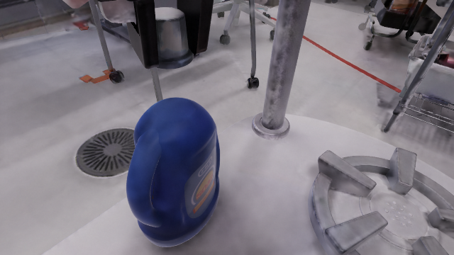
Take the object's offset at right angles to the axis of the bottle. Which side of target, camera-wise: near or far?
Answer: Far.
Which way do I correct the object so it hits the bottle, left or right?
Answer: left
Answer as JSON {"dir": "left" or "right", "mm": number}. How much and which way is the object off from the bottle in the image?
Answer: {"dir": "right", "mm": 1.2}
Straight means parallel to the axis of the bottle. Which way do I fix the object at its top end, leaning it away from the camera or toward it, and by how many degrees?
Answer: Away from the camera, 2°
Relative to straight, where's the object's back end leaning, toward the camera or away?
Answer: It's leaning toward the camera.
